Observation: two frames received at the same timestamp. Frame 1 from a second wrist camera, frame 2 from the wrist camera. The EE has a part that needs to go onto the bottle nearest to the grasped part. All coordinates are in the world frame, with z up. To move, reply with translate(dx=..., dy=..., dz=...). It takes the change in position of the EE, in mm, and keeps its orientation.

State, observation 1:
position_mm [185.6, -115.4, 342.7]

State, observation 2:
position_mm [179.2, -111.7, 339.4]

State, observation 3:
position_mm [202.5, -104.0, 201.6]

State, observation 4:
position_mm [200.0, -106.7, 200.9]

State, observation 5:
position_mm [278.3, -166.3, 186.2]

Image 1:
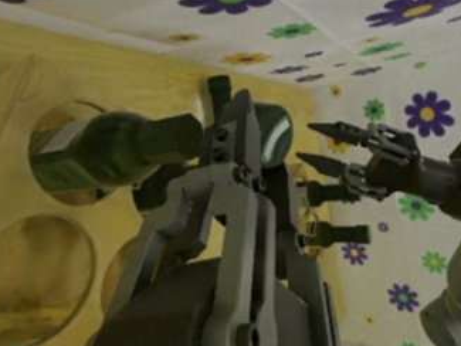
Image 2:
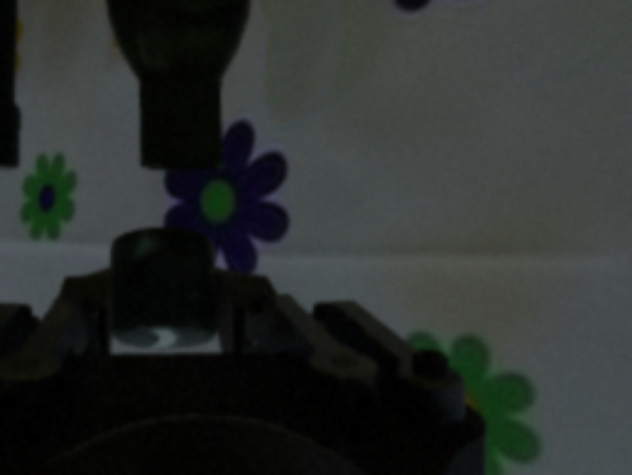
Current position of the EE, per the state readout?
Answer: [278.3, -166.3, 186.2]
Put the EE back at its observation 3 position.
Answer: translate(dx=-75.8, dy=62.3, dz=15.4)
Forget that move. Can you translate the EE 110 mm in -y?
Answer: translate(dx=0.0, dy=-110.0, dz=0.0)
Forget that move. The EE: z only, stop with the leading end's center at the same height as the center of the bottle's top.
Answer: translate(dx=0.0, dy=0.0, dz=-22.3)
